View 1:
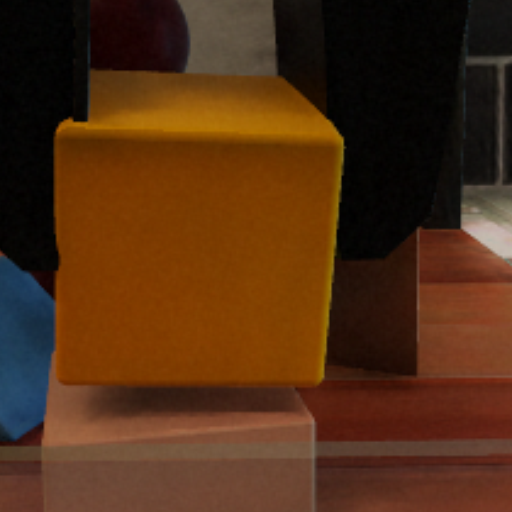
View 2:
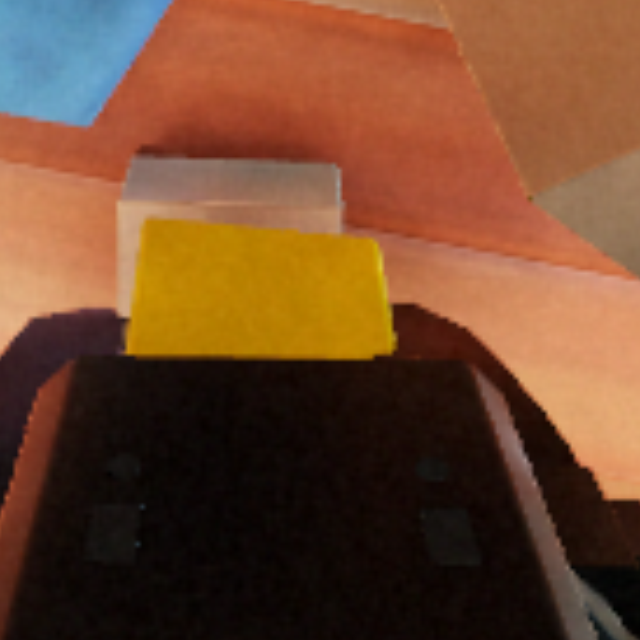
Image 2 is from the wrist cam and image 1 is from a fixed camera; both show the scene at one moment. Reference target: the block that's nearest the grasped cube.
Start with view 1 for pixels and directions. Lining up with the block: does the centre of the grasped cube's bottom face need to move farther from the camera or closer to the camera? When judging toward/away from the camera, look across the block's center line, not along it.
Closer
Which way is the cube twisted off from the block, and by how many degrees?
Clockwise, 5°
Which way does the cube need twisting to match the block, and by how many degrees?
Counterclockwise, 5°
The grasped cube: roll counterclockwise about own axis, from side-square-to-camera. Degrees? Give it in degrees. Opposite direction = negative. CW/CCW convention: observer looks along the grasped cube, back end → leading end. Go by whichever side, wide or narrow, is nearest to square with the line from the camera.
2
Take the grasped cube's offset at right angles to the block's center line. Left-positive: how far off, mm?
-2 mm
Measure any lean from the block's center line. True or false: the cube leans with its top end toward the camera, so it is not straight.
True
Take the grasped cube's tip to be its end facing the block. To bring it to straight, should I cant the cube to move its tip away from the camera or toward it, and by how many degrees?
Tip toward the camera, 11°
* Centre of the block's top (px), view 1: [169, 380]
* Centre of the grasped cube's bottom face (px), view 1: [188, 326]
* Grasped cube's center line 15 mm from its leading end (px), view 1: [193, 209]
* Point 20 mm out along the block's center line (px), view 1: [166, 213]
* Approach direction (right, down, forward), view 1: [0.01, 1.00, 0.09]
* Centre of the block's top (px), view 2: [227, 307]
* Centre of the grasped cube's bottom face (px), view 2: [247, 318]
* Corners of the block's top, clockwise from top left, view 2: [116, 198], [344, 206], [334, 413], [114, 405]
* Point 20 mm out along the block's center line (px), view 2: [220, 401]
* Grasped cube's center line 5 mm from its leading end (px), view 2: [247, 347]
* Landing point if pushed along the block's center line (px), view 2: [248, 294]
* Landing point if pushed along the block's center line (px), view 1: [189, 373]
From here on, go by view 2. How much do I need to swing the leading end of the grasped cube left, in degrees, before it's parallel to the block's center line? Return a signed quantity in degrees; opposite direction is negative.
-2
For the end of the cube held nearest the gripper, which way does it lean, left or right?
right
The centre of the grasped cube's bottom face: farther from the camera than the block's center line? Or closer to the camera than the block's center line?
Closer
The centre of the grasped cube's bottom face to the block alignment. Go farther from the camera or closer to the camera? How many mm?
2 mm farther
